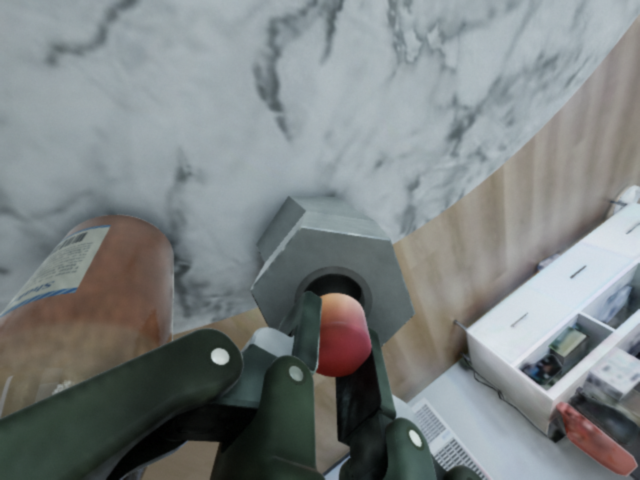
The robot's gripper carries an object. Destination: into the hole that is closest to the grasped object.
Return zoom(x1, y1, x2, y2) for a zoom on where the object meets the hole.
zoom(260, 240, 400, 380)
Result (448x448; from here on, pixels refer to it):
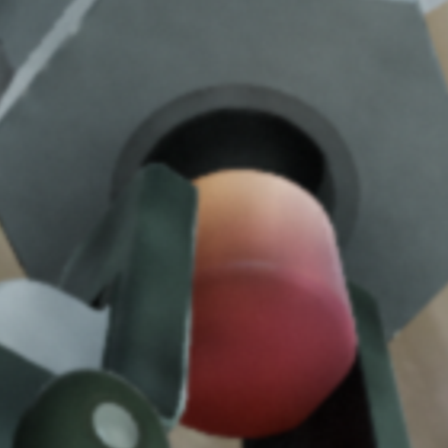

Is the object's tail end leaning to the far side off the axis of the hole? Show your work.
Leading end at (238, 252)
10 mm back along its center line: (241, 303)
If it were straight, that would be at (241, 298)
The difference has a component of 5.8 px to the far side
At about 7.26 px/mm, that's 5.8 / 7.26 = 0.8 mm
Its tail end leans asin(0.8 / 10) = 5° that way, so its leading end points to the near side
Final answer: Yes

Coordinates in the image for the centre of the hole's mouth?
(234, 200)

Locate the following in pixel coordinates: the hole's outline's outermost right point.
(335, 194)

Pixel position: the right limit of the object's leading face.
(335, 246)

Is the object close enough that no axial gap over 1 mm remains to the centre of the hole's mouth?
No

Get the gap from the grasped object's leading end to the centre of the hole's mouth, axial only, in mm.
12.3 mm

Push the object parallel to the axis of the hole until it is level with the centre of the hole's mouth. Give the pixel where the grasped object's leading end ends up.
(235, 204)
